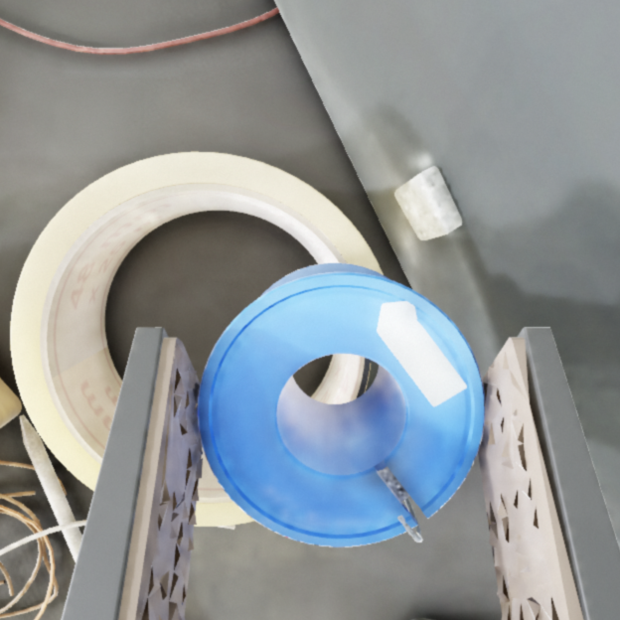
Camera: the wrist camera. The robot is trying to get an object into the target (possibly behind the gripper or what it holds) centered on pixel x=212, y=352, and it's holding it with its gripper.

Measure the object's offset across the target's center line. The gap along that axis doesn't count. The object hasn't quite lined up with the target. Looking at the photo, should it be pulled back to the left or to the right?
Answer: It should be pulled back to the left.

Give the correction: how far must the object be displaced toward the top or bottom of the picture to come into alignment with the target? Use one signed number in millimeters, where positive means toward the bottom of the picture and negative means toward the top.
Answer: -2.1 mm

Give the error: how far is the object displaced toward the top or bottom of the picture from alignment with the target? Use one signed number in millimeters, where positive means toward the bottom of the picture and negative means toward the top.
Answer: +2.1 mm

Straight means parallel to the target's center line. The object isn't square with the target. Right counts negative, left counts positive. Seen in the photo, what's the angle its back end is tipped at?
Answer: 6°

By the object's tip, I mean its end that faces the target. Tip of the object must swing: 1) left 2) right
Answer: 1
